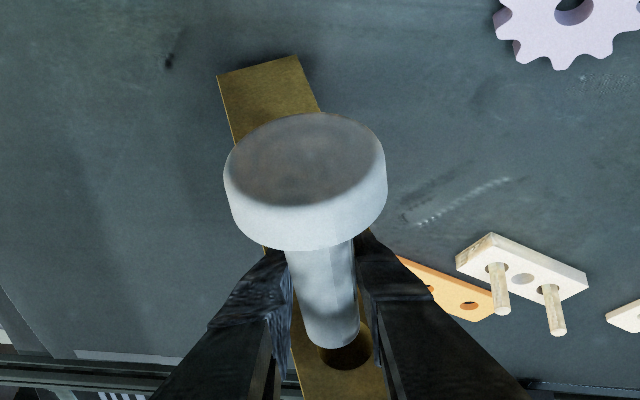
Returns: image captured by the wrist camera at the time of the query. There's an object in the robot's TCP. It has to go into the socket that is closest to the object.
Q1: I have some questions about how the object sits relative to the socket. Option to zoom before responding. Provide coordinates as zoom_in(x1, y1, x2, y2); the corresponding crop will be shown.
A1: zoom_in(180, 90, 490, 400)
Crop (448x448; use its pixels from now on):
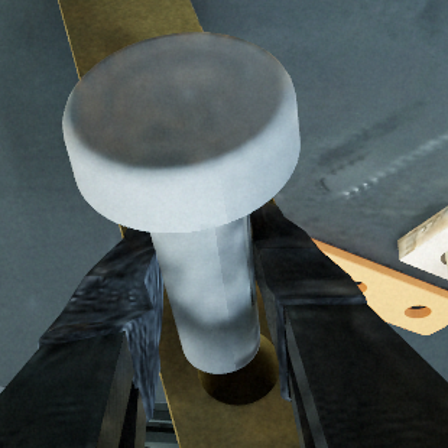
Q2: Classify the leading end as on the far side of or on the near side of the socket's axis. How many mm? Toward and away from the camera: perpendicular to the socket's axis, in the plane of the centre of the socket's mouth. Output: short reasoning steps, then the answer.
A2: Leading end at [221, 341], socket at [238, 365]
Gap along the axis ≈ 15.4 mm
Pushed straight in, it lands at [229, 379]
Its miss has a component of 11.2 px to the near side
Scale that way ≈ 4.87 px/mm
Offset = 11.2 / 4.87 = 2.3 mm
Final answer: near side, 2.3 mm
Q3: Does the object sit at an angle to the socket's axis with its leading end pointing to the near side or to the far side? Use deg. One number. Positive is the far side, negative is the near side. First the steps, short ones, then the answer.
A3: Leading end at [221, 341]
50 mm back along its center line: [182, 127]
If it were straight, that would be at [186, 167]
The difference has a component of 42.9 px to the far side
At about 5.61 px/mm, that's 42.9 / 5.61 = 7.6 mm
Its back end leans asin(7.6 / 50) = 9° that way, so its leading end points to the near side
Final answer: -9
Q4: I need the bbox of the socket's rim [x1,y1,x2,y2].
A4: [197, 328, 279, 405]
